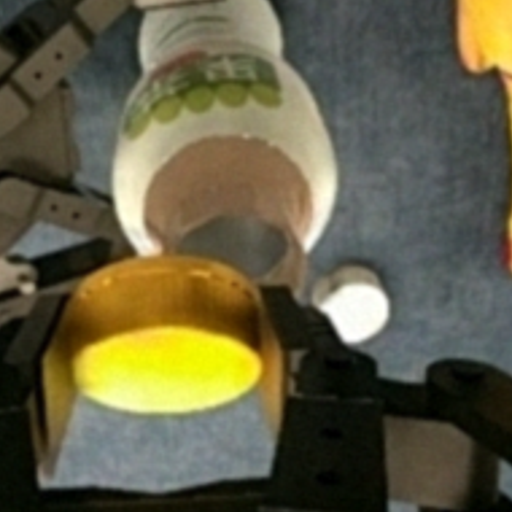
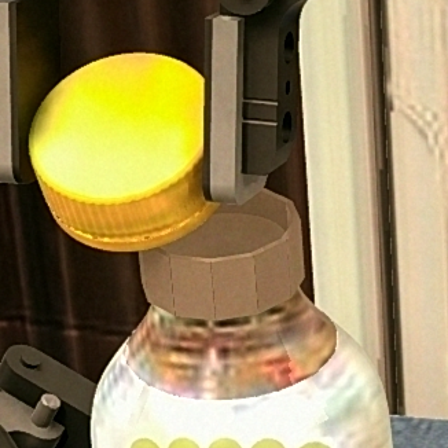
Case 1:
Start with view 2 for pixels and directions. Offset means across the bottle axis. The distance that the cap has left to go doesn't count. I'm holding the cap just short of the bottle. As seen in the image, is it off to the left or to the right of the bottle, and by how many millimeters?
To the left, 14.7 mm
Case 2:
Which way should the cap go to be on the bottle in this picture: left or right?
right
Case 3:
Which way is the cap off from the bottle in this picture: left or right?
left
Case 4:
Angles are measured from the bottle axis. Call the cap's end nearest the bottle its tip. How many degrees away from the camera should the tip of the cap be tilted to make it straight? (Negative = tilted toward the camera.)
-23.7°
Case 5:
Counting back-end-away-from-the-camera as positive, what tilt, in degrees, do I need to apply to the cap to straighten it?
23.7 degrees
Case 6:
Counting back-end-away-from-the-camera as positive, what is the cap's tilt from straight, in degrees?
-23.7 degrees
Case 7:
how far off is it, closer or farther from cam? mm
farther, 4.9 mm
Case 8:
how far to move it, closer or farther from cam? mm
closer, 4.9 mm
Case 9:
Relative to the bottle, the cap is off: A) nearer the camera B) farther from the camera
B
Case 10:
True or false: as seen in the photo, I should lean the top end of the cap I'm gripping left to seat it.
False
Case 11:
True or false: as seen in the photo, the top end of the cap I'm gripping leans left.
True
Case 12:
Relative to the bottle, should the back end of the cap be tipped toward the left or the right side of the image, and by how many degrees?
Toward the right side, 9.3 degrees
